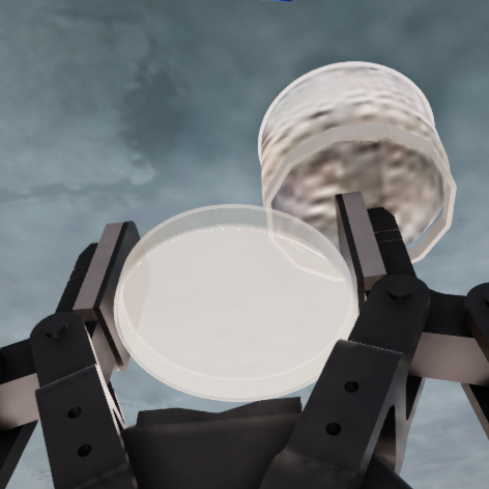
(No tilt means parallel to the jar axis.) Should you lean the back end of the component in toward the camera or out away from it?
away
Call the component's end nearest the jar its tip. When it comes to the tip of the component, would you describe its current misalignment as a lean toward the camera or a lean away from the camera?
Away
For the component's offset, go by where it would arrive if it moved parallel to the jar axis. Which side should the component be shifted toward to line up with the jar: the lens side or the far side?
the lens side
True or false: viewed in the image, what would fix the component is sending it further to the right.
True
